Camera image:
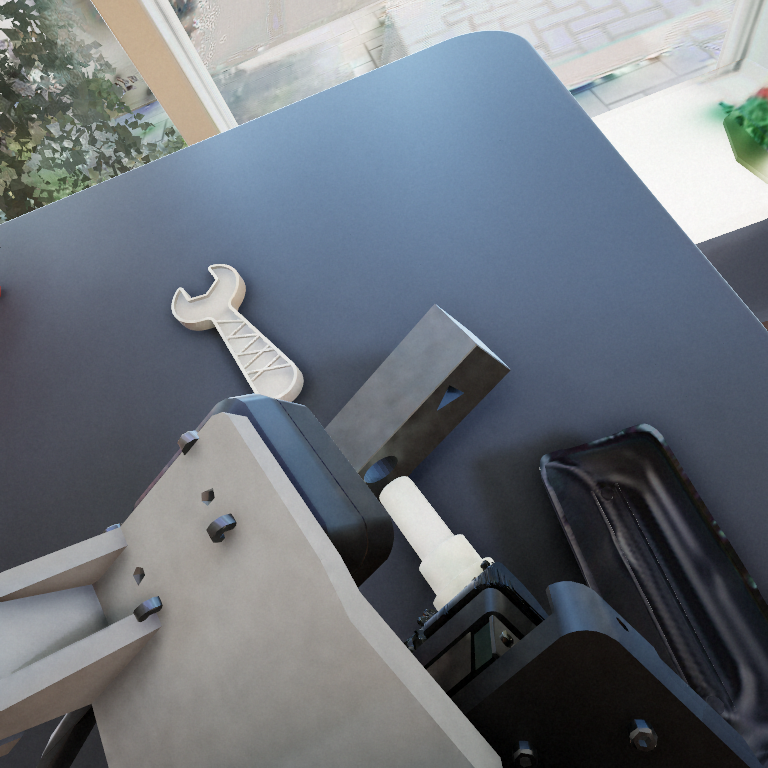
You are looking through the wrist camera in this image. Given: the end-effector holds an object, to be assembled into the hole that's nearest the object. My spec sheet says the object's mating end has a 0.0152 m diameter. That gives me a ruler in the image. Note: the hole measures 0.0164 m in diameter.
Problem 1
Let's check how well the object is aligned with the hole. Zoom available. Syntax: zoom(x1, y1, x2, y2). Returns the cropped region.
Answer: zoom(290, 380, 510, 600)
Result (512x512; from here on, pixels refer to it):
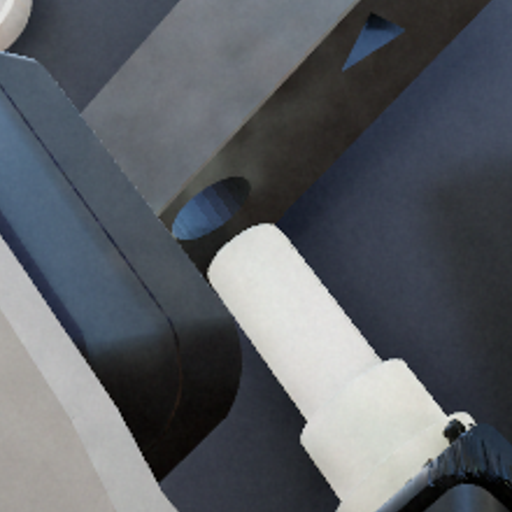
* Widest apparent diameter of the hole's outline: 92 px
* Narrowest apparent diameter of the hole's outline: 39 px
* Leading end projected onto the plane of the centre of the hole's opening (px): [214, 212]
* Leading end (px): [241, 250]
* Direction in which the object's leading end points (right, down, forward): [-0.55, -0.65, 0.53]

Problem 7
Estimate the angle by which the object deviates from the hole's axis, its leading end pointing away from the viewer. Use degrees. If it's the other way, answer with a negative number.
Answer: -1

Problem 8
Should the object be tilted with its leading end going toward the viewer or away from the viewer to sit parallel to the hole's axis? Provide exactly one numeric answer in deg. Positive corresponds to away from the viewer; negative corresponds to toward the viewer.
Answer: 1
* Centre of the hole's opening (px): [211, 208]
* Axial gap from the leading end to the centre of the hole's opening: 9.1 mm
